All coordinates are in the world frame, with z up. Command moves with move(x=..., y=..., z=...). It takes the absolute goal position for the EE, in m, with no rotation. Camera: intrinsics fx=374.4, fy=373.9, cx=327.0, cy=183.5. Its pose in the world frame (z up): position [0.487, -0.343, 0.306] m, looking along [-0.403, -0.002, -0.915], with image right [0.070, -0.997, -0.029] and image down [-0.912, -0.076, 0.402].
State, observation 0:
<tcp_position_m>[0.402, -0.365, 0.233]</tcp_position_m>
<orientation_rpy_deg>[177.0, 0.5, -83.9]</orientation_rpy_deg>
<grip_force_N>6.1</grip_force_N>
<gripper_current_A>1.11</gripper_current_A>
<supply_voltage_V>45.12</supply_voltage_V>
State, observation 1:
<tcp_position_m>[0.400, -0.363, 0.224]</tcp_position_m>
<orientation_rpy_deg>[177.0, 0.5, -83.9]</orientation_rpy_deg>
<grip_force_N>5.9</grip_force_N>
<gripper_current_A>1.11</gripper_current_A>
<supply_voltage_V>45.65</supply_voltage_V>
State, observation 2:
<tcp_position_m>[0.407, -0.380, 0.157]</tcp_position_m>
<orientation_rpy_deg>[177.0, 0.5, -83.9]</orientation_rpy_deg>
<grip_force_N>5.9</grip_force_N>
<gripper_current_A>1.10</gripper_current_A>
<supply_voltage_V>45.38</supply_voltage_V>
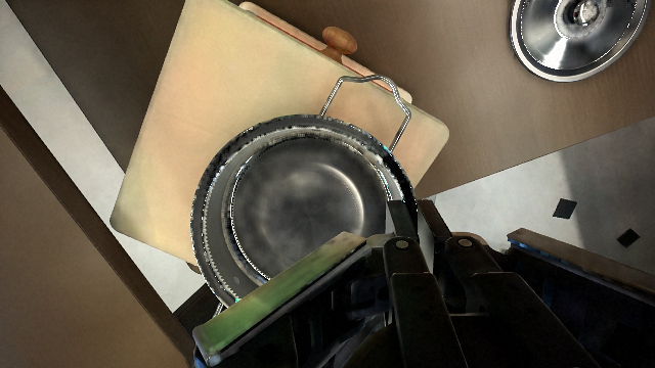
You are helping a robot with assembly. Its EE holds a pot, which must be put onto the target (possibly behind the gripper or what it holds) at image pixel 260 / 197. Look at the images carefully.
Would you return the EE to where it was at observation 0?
move(x=0.402, y=-0.365, z=0.233)
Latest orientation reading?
[177.0, 0.5, -83.9]
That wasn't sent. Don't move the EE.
move(x=0.407, y=-0.380, z=0.157)
